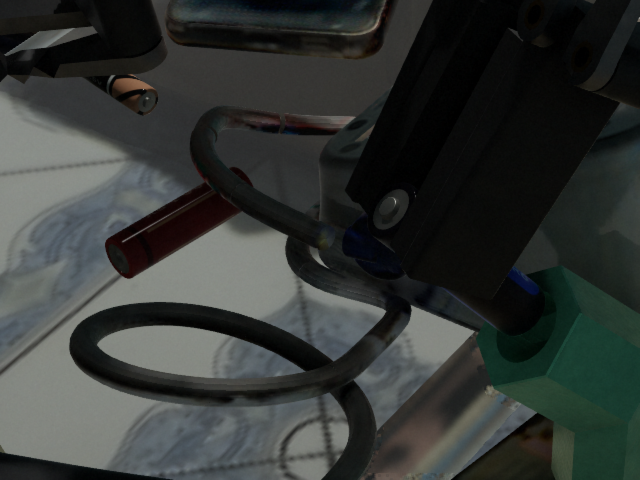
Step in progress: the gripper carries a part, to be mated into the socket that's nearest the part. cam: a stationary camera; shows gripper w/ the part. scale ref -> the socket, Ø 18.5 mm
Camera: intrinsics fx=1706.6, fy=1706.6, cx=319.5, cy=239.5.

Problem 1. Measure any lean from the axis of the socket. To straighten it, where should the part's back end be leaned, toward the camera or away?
It should be leaned away from the camera.

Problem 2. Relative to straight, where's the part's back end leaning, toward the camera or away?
It's leaning toward the camera.

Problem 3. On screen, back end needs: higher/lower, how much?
Lower, 5°

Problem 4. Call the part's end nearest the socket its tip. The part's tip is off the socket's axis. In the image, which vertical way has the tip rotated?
Down

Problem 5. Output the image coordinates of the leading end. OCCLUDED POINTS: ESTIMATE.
(522, 310)

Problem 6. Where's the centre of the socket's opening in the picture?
(526, 325)

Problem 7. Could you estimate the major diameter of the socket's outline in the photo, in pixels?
79 px

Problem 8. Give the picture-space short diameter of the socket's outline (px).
52 px

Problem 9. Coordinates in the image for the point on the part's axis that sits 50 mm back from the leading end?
(387, 206)

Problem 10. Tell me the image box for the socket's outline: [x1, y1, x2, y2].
[496, 289, 556, 362]

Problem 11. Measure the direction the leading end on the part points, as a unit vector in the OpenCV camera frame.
[0.65, 0.48, 0.59]

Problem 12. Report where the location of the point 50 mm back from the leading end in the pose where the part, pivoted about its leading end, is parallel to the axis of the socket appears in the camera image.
(370, 220)

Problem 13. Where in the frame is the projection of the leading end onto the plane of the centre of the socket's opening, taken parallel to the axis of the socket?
(529, 315)
